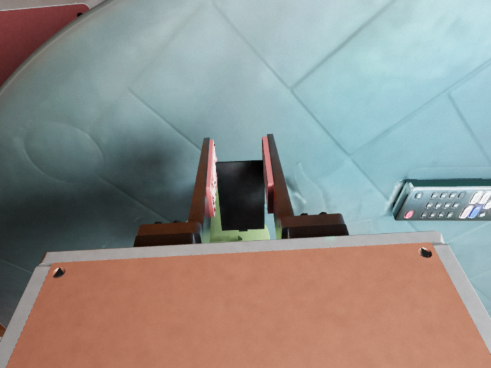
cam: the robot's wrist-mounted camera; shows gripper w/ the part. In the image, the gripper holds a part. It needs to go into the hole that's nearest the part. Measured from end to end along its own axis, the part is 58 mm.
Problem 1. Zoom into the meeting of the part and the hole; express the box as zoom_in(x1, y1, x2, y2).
zoom_in(180, 120, 360, 300)
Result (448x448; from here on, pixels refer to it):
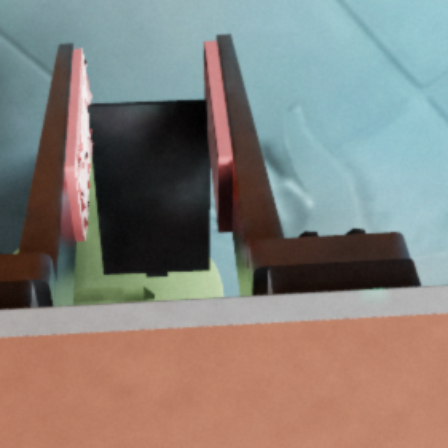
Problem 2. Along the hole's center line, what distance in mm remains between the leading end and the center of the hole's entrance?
30 mm
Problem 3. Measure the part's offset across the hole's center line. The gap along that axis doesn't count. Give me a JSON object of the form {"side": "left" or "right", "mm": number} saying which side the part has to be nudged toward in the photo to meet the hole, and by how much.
{"side": "left", "mm": 15}
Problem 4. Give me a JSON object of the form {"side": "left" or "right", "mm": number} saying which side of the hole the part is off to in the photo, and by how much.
{"side": "right", "mm": 15}
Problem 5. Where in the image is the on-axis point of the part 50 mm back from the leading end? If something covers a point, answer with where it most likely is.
(149,125)
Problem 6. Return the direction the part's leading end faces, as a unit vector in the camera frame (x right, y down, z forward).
[0.03, 0.79, 0.61]
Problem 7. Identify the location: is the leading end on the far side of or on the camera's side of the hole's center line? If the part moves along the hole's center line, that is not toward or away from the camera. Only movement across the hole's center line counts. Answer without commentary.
Camera's side
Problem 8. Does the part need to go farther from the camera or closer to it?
Farther from the camera, by 21 mm.
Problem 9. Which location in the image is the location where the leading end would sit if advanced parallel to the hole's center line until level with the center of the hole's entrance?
(160,343)
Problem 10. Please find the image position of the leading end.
(157,274)
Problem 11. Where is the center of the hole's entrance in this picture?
(105,294)
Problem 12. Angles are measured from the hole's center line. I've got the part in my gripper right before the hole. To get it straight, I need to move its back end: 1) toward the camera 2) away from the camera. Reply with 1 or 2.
1
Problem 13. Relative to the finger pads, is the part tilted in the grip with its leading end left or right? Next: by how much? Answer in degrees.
Left, 1°
